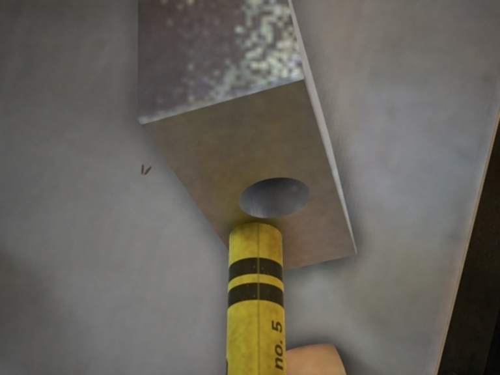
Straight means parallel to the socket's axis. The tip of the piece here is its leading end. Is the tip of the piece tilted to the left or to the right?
The tip is tilted to the right.
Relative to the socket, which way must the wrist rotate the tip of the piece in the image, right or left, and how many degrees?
Left, 6 degrees
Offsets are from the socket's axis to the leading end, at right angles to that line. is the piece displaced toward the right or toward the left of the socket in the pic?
toward the left
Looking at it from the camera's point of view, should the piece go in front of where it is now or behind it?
front
